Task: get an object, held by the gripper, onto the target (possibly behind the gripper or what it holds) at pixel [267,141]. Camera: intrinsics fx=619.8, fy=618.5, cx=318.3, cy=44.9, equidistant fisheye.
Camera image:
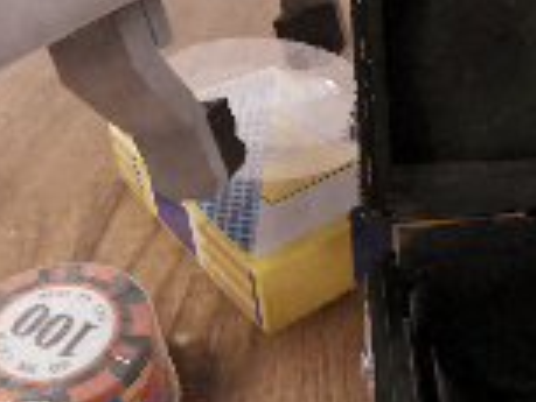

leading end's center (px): (261, 115)
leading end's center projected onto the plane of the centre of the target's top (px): (264, 141)
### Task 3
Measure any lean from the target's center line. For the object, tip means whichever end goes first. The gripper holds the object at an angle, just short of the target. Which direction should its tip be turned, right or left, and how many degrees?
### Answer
Right, 9.1 degrees
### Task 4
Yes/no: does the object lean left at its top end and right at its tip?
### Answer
no
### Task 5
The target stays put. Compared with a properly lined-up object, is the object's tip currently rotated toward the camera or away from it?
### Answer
The tip is rotated 4.7° away from the camera.
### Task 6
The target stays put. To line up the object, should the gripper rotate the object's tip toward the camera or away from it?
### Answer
Rotate the tip 4.7° toward the camera.
